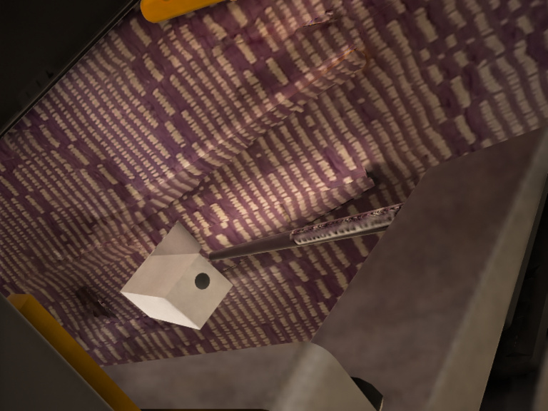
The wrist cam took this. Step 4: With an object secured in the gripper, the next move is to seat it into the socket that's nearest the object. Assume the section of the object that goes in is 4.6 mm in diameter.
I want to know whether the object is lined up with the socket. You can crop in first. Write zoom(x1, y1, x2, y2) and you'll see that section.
zoom(160, 190, 280, 310)
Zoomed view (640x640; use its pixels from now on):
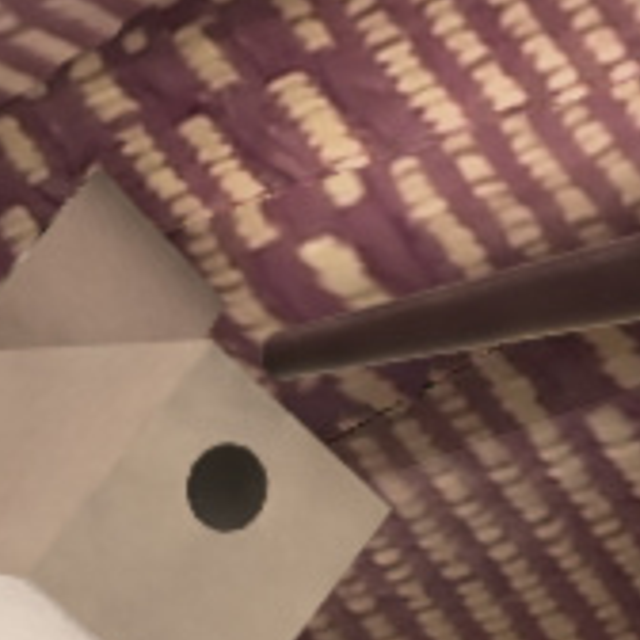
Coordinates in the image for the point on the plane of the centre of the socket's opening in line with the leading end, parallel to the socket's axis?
(267, 357)
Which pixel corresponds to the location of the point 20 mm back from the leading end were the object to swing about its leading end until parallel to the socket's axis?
(403, 352)
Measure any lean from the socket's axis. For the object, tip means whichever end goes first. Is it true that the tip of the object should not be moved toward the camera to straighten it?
Yes
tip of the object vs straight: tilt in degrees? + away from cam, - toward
-4°
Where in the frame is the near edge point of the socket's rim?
(189, 487)
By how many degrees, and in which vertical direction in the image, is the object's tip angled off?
5° down
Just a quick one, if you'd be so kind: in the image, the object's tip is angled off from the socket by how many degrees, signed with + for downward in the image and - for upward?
+5°
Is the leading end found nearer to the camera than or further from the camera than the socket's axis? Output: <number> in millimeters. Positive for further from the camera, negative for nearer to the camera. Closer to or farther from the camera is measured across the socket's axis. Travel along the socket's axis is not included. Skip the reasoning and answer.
+2.7
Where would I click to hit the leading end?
(273, 356)
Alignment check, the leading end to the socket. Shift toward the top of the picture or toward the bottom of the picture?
Down
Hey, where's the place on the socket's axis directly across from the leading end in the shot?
(233, 487)
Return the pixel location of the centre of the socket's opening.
(227, 487)
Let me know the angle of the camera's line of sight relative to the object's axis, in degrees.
29
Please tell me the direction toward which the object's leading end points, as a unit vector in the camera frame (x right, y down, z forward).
[-0.57, 0.18, 0.80]
